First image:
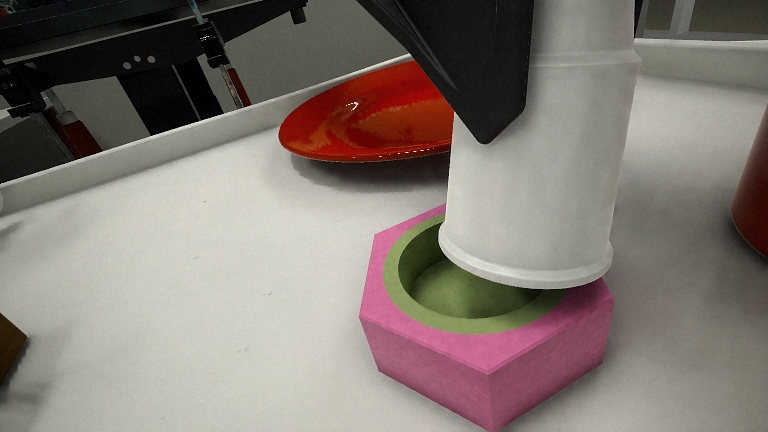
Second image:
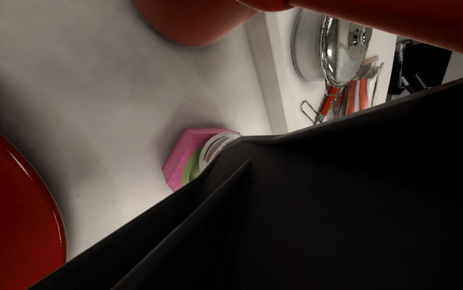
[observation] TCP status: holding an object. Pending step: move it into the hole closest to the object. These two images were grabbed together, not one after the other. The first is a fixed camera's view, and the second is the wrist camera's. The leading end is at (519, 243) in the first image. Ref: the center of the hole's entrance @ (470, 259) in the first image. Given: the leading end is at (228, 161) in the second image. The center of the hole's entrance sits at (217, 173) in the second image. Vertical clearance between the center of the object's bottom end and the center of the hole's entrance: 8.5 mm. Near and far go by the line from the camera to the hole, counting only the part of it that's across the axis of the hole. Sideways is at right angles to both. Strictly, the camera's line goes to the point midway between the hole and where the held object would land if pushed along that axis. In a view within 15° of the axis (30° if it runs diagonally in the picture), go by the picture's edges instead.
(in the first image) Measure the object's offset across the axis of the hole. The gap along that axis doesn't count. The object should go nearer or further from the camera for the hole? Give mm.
Further, 3.2 mm.
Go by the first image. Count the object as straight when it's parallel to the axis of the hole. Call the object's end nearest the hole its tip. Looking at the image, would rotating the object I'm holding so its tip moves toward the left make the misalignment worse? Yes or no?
Yes
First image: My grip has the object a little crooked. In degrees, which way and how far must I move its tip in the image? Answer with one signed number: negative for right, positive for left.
-7°
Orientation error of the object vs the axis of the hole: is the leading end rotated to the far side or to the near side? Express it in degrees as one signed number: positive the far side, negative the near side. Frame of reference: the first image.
-12
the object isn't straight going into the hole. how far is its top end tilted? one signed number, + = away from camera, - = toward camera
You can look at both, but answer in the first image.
+12°
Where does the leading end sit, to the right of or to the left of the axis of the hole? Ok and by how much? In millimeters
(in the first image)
right, 14.1 mm
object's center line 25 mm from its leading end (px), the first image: (529, 157)
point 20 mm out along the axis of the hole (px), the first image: (465, 207)
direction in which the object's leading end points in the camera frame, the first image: [0.04, 0.91, 0.40]
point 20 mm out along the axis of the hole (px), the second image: (229, 185)
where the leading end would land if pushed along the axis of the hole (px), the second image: (223, 157)
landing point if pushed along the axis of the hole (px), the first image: (519, 265)
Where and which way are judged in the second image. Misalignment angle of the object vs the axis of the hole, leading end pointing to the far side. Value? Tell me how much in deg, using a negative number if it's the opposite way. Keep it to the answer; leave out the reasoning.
14
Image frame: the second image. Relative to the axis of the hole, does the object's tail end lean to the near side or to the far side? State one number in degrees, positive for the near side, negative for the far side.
14
